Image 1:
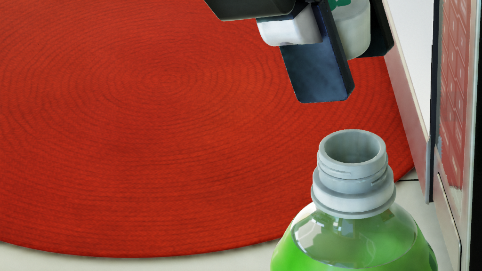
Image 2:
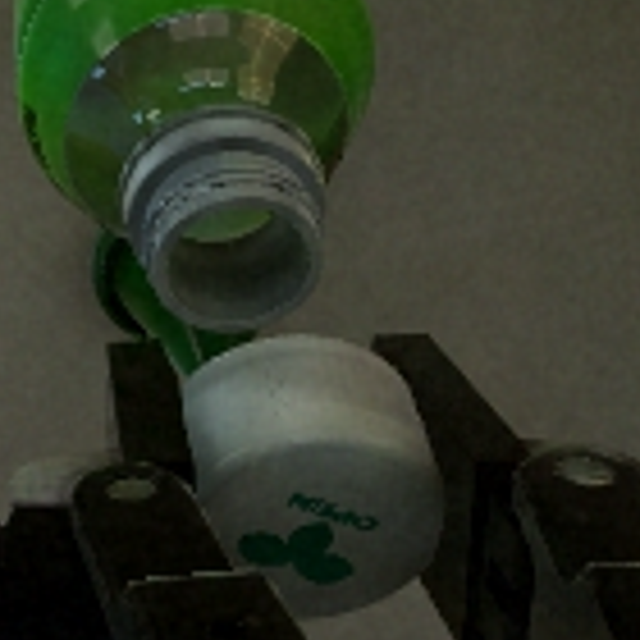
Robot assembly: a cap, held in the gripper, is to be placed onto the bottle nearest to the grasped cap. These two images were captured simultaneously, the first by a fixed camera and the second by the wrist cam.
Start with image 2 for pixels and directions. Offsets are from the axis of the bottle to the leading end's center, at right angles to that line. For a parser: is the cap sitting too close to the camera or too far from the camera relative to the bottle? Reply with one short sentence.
It is too close to the camera.

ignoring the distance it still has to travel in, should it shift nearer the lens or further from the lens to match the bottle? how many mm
further from the lens, 8.6 mm

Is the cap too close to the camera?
Yes.
